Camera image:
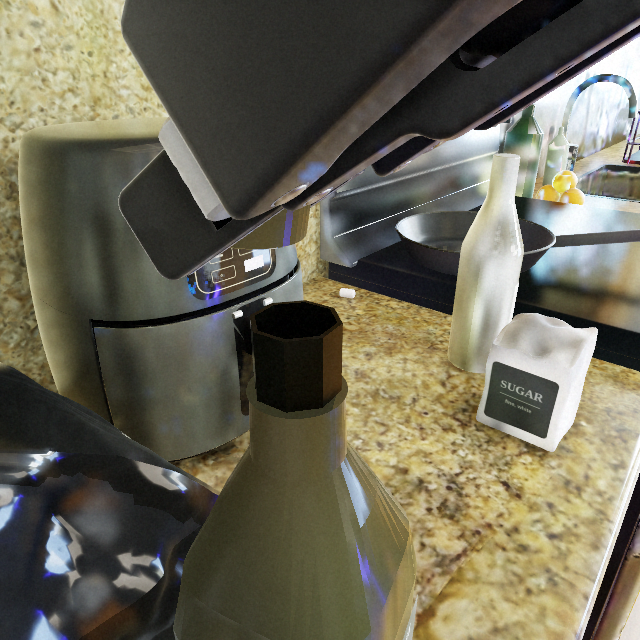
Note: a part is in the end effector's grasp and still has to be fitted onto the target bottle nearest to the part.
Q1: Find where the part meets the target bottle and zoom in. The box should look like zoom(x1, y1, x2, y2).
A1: zoom(50, 80, 440, 470)
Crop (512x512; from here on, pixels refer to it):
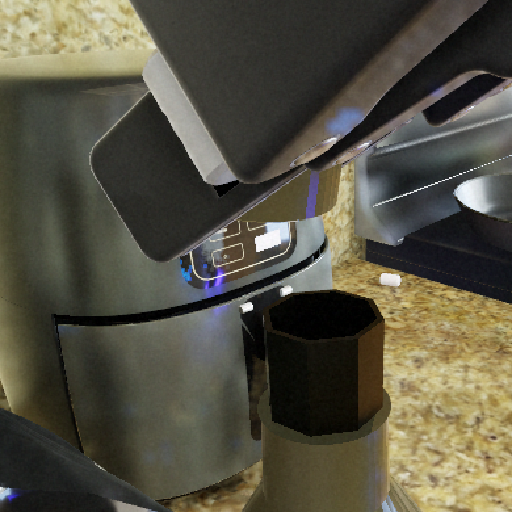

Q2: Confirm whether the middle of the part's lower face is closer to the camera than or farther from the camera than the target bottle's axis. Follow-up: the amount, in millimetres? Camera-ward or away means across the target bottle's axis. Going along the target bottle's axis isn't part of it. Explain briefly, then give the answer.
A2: Leading end at [249, 190], target bottle at [321, 314]
Gap along the axis ≈ 29.2 mm
Pushed straight on, it lands at [260, 332]
Its miss has a component of 15.3 px closer to the camera
Scale that way ≈ 2.18 px/mm
Offset = 15.3 / 2.18 = 7.0 mm
Answer: 7.0 mm closer

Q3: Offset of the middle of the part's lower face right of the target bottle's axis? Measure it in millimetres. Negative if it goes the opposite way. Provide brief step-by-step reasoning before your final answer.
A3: Leading end at [249, 190], target bottle at [321, 314]
Gap along the axis ≈ 29.2 mm
Pushed straight on, it lands at [260, 332]
Its miss has a component of 62.5 px left
Scale that way ≈ 4.85 px/mm
Offset = 62.5 / 4.85 = 12.9 mm
Answer: -12.9

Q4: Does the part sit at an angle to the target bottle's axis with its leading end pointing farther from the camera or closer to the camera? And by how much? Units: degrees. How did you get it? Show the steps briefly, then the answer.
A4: If it were straight, the part would be seen about 75° from end-on
It's seen about 71° from end-on
Its tail end leans 75 - 71 = 4° closer to the camera, so its leading end points farther from the camera
Answer: 4° farther
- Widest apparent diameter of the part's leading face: 180 px
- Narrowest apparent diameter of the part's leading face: 59 px
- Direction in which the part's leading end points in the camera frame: [-0.15, 0.87, 0.48]
